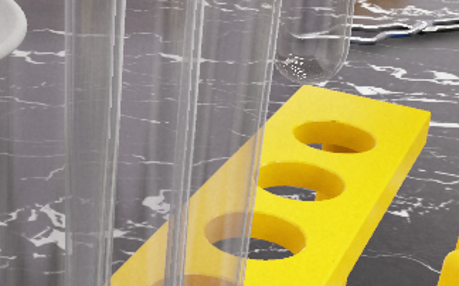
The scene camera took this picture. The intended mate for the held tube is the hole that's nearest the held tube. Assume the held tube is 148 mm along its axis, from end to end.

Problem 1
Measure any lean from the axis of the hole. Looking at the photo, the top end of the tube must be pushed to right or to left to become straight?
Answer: right
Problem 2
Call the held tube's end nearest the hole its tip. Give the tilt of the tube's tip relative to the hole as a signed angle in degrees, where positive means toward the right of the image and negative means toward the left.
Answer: +3°
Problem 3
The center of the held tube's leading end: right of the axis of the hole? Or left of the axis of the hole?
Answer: right
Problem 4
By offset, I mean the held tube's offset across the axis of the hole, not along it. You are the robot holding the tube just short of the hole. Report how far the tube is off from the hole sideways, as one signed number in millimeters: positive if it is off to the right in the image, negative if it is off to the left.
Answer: +5.9 mm
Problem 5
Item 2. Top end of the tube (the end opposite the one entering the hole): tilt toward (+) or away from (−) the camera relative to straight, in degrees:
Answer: 5°
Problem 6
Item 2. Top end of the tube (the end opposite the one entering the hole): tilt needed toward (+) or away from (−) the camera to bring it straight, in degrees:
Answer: -5°
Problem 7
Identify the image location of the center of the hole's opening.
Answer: (255, 233)
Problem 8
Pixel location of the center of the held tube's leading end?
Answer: (305, 81)
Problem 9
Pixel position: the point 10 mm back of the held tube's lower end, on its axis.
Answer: (310, 32)
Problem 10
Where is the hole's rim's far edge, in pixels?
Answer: (259, 211)
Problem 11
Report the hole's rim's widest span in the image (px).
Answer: 102 px
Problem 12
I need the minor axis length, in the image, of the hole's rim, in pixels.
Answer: 47 px
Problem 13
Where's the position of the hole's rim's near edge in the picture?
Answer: (251, 258)
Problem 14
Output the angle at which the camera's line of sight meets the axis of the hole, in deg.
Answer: 62°
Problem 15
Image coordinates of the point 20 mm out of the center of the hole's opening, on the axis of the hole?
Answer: (266, 147)
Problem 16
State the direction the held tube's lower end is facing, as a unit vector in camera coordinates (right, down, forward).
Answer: [-0.03, 0.79, 0.61]
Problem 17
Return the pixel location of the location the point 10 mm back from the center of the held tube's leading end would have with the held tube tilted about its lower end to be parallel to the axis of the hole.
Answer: (313, 31)
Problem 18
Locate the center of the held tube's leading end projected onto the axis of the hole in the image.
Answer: (276, 78)
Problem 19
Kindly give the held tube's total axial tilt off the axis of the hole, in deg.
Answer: 5°
